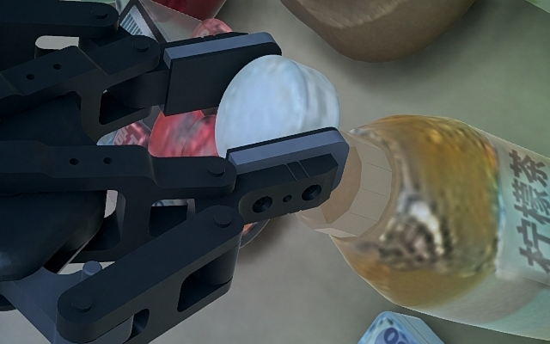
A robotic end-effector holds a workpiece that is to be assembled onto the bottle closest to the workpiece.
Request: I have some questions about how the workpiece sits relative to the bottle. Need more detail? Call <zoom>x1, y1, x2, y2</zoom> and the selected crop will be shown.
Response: <zoom>200, 30, 450, 280</zoom>
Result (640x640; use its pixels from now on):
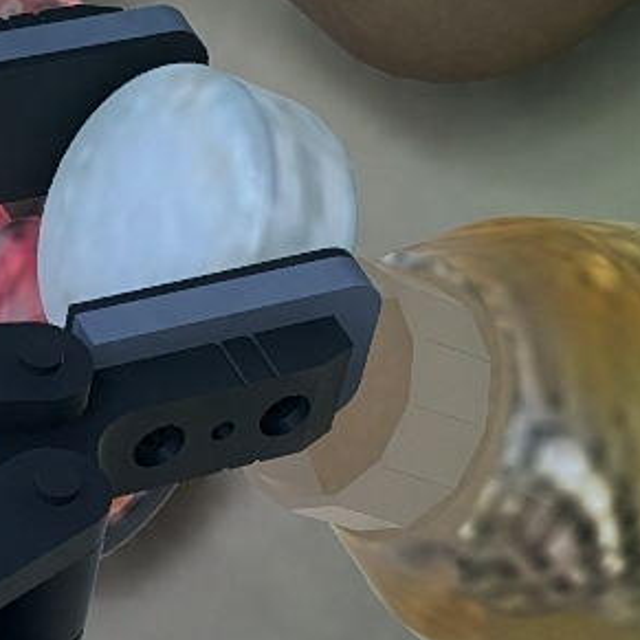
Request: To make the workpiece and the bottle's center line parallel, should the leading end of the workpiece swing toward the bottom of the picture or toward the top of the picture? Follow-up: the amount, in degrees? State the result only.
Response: Up, 1 degree
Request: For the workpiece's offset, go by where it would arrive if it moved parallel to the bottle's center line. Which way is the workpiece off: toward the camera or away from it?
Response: Toward the camera, 4.1 mm.
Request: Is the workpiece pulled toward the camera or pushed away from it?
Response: pulled
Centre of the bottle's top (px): x=322, y=382
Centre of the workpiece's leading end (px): x=241, y=253
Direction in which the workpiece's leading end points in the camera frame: [0.70, 0.23, 0.67]
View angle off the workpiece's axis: 47 degrees
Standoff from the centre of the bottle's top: 2.43 cm
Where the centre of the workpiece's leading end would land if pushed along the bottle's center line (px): x=374, y=300
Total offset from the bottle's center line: 1.27 cm
